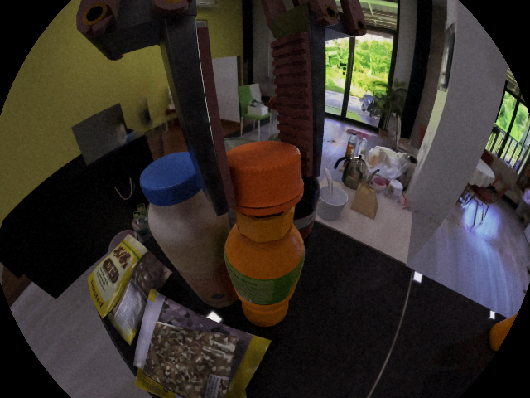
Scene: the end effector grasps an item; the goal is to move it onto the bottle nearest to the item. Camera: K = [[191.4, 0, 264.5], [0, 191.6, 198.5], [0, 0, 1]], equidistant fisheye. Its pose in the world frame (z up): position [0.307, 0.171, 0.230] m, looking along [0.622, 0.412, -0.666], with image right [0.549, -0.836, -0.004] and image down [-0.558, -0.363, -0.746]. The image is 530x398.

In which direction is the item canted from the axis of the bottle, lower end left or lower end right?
right
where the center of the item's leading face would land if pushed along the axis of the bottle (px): (264, 197)
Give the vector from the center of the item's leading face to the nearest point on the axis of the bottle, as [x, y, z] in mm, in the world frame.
[-0.3, 0.0, 0.0]
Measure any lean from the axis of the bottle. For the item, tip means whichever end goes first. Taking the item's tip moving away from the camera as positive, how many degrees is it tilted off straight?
-9°
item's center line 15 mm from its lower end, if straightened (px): (264, 159)
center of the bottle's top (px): (263, 198)
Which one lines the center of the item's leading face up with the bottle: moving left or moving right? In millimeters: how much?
left, 0.2 mm
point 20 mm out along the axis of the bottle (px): (263, 156)
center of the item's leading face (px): (264, 191)
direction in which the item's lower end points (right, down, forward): [0.10, 0.84, 0.54]
